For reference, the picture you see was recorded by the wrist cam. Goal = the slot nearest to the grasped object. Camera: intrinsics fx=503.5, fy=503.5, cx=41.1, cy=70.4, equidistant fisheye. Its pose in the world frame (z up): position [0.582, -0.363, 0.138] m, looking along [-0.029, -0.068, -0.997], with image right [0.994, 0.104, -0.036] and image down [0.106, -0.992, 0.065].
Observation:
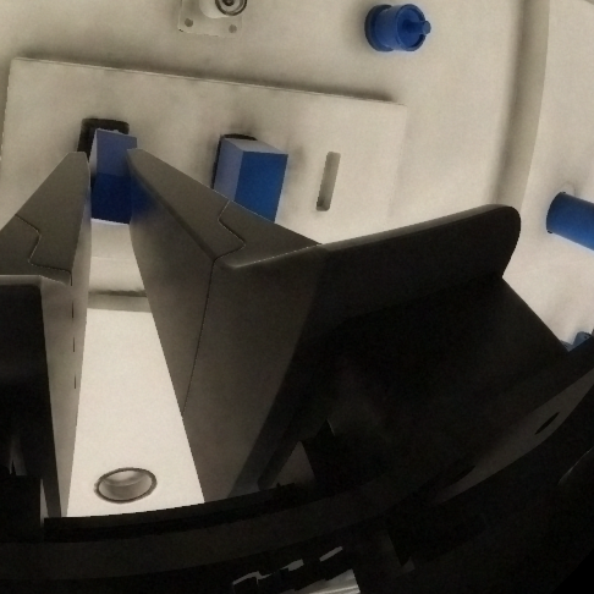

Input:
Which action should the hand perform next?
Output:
Twist the grasped object 5° counterclockwise, as seen from its rear end. Shift the grasped object 0.6 mm left. Then slide it straight in.

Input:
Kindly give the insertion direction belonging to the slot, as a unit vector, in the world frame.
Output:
[0.00, 0.00, -1.00]

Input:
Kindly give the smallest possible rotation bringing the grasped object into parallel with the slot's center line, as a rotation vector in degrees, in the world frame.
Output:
[0, 0, 0]

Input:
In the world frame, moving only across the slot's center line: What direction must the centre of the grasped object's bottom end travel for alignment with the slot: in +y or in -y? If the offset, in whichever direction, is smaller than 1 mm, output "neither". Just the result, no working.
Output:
neither

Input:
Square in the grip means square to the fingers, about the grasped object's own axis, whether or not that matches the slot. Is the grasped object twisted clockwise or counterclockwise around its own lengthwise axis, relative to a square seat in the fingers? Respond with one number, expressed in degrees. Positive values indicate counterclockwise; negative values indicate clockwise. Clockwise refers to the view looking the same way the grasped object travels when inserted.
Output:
-14

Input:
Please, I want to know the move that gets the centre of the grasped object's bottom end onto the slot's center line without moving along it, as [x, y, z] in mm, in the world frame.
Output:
[-0.6, -0.2, 0.0]

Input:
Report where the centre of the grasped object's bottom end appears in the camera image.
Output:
(102, 166)

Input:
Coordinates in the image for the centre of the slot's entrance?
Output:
(99, 166)

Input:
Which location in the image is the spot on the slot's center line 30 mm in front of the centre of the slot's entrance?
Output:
(111, 204)

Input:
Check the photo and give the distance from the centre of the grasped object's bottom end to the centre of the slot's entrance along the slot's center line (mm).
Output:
0.3

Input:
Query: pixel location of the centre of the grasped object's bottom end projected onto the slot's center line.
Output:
(99, 166)

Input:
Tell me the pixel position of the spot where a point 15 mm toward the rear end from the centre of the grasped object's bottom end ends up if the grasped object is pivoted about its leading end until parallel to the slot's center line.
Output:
(107, 183)

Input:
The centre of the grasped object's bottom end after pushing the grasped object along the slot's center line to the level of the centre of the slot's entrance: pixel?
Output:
(102, 165)

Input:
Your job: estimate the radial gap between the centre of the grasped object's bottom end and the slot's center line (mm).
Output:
0.6
